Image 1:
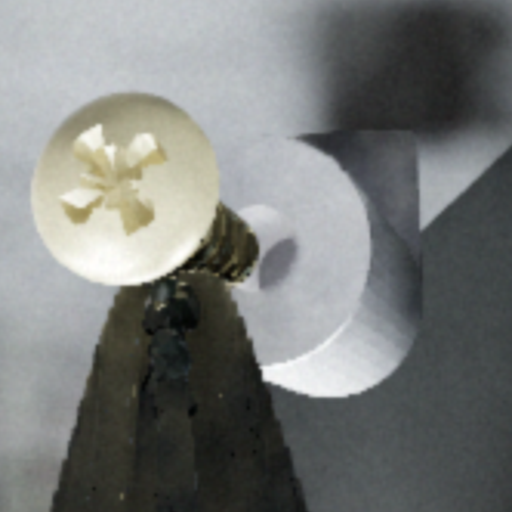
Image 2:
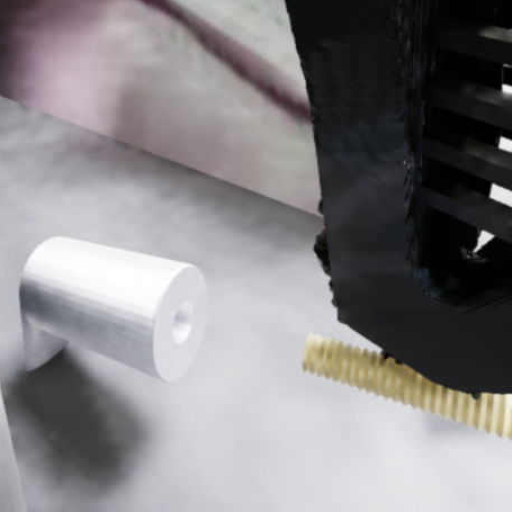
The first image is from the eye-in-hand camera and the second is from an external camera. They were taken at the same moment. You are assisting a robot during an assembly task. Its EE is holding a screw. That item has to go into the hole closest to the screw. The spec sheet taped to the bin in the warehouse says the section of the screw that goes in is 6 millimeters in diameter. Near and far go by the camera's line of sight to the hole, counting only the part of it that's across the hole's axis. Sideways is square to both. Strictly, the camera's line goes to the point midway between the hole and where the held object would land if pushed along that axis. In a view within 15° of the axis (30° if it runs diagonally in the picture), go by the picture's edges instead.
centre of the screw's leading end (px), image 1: [221, 251]
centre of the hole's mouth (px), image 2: [183, 322]
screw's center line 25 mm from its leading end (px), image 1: [124, 187]
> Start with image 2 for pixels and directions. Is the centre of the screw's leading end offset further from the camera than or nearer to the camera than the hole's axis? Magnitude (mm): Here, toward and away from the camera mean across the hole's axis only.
nearer, 4.8 mm
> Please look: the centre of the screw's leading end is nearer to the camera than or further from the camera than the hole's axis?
nearer
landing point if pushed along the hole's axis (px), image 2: [174, 311]
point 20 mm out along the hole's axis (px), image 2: [295, 357]
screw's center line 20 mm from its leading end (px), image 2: [491, 408]
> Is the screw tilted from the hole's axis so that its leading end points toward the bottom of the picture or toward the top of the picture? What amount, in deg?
0 degrees
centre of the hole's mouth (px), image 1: [256, 248]
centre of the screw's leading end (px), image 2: [308, 352]
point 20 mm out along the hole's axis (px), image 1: [197, 206]
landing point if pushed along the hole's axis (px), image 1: [285, 291]
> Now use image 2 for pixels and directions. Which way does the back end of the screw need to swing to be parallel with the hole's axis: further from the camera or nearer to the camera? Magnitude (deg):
further, 1 degree
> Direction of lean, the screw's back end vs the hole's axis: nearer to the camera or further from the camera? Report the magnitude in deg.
nearer, 1 degree
